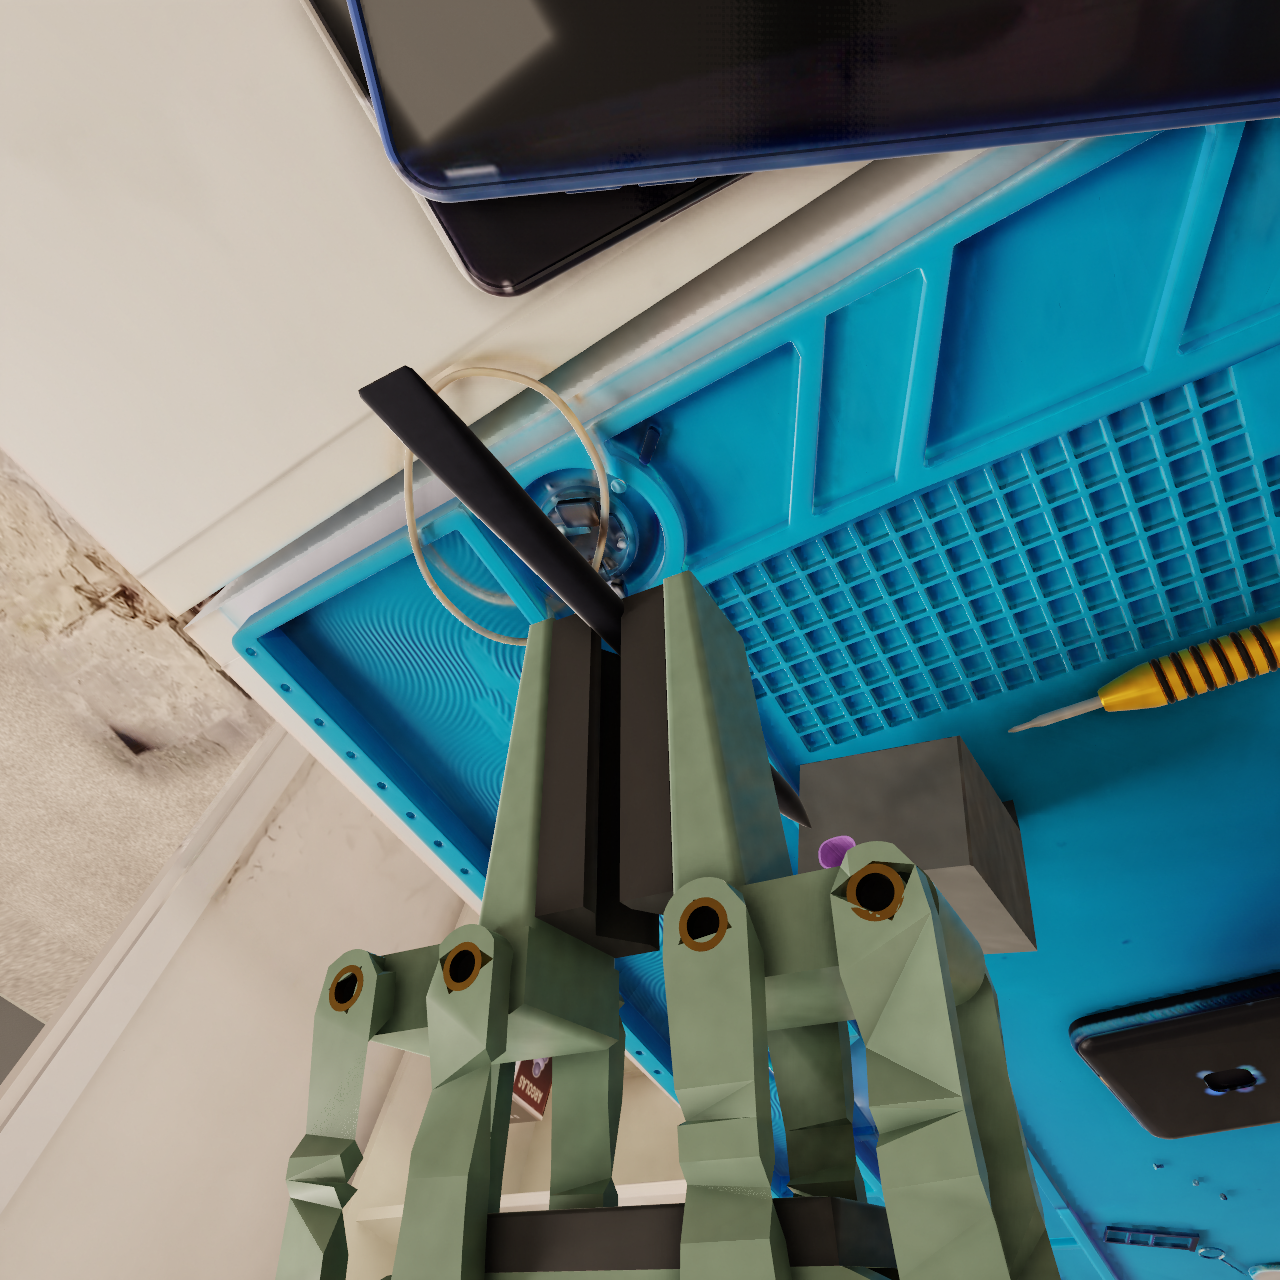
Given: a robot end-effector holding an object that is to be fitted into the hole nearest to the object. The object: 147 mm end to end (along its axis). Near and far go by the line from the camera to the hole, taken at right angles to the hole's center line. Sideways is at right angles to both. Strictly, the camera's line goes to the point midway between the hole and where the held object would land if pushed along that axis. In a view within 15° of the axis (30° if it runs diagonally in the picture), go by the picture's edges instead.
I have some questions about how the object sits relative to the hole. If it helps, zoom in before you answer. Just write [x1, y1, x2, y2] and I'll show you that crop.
[740, 740, 900, 900]
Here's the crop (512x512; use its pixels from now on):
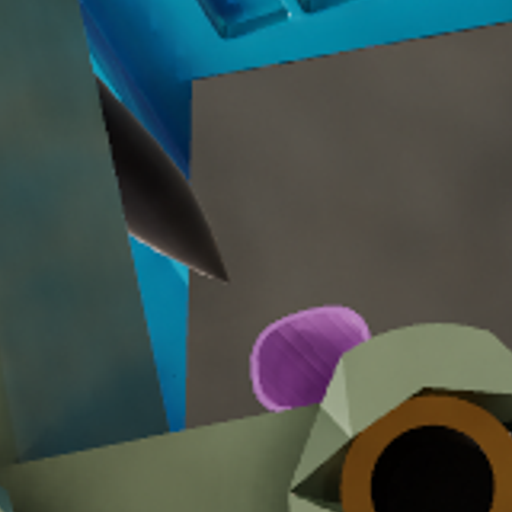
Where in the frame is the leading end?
(226, 280)
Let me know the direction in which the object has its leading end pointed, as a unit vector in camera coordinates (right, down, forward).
[0.48, 0.51, 0.71]
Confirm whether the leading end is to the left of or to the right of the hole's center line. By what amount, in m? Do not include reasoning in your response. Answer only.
0.0004 m left
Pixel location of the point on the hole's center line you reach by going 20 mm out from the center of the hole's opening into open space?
(199, 245)
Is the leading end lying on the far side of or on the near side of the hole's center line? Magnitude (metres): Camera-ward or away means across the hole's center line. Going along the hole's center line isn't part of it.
0.0028 m to the far side
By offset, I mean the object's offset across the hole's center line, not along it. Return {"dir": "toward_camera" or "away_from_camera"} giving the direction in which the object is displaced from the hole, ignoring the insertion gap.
{"dir": "away_from_camera"}
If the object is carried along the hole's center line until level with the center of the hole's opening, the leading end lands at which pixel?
(285, 340)
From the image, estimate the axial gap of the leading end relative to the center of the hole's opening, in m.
0.0108
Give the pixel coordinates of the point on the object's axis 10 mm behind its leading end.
(178, 230)
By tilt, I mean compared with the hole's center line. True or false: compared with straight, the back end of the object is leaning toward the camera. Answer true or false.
true
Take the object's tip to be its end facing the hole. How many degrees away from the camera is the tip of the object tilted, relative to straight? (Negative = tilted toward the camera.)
6°
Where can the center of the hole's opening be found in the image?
(311, 359)
